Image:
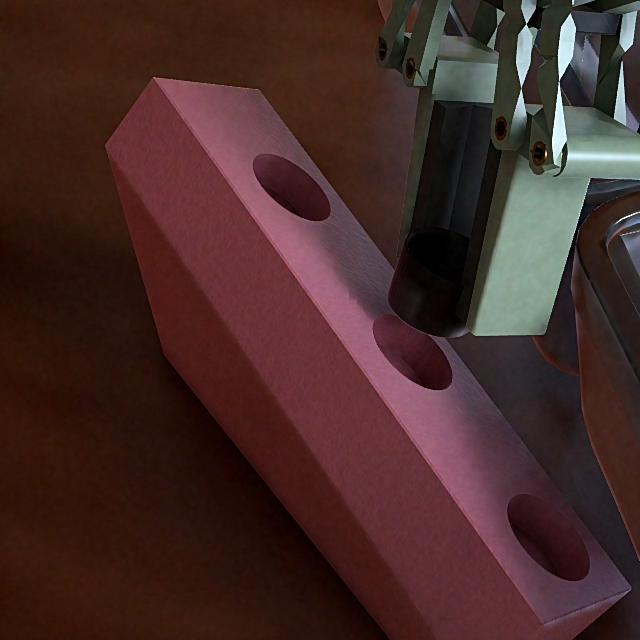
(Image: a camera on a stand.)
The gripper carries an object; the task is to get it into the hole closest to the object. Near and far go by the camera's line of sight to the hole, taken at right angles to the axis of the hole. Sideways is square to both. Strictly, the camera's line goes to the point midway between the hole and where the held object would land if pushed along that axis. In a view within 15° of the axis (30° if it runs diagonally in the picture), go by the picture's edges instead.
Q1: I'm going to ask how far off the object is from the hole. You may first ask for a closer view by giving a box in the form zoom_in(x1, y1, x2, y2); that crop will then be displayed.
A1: zoom_in(310, 240, 520, 450)
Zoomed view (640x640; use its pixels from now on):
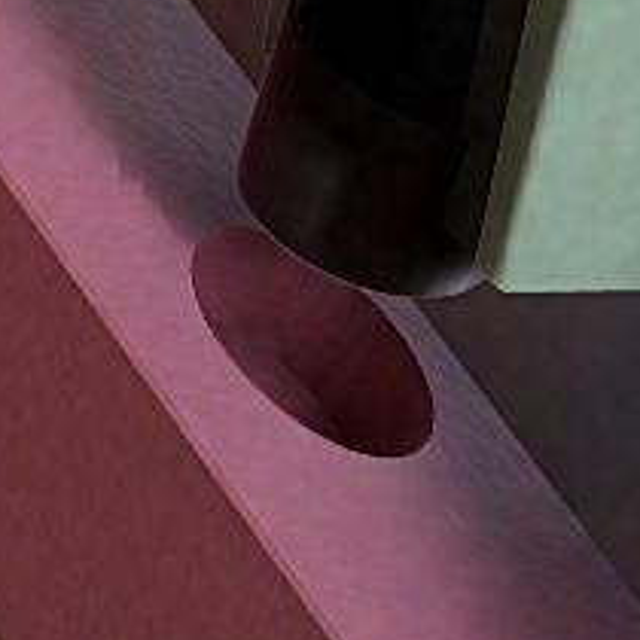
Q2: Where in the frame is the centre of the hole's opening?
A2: [313, 340]
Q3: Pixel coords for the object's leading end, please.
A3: [360, 220]
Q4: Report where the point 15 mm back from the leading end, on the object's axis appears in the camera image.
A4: [420, 89]
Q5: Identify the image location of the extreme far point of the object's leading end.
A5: [406, 168]
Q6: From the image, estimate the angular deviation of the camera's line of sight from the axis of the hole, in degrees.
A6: 62°
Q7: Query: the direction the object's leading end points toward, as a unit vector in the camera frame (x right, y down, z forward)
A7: [-0.32, 0.79, 0.53]
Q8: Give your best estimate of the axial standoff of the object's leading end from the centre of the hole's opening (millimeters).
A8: 11 mm
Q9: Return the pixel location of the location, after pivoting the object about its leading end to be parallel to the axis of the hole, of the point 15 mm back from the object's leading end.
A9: [461, 111]
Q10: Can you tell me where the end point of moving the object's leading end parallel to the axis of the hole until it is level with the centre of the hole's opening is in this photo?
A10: [290, 297]
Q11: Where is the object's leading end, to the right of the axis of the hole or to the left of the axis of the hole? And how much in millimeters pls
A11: left, 4 mm
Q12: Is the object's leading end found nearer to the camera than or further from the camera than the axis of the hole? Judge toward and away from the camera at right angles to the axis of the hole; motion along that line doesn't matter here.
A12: further
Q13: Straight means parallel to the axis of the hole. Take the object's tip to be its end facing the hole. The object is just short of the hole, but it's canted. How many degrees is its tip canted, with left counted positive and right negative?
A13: -16°
